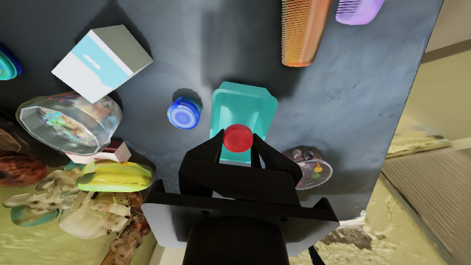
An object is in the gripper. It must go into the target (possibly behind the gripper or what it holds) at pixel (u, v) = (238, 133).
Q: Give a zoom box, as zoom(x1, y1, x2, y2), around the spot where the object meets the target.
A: zoom(180, 50, 310, 180)
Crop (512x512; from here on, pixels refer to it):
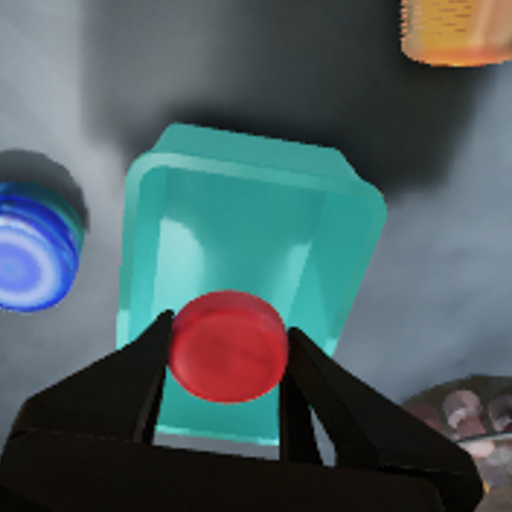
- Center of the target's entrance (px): (228, 329)
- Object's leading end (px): (227, 339)
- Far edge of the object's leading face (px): (226, 384)
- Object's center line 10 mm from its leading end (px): (227, 360)
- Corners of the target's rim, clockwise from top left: (140, 161), (380, 199), (287, 441), (121, 420)
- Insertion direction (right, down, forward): [0.03, -0.65, 0.76]
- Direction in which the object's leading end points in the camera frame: [0.02, -0.57, 0.82]
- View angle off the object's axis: 36°
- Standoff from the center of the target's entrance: 5.5 mm
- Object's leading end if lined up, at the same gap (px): (228, 341)
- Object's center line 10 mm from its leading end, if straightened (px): (227, 363)
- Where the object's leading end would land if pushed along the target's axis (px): (228, 327)
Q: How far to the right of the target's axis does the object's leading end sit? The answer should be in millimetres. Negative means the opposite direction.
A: -0.2
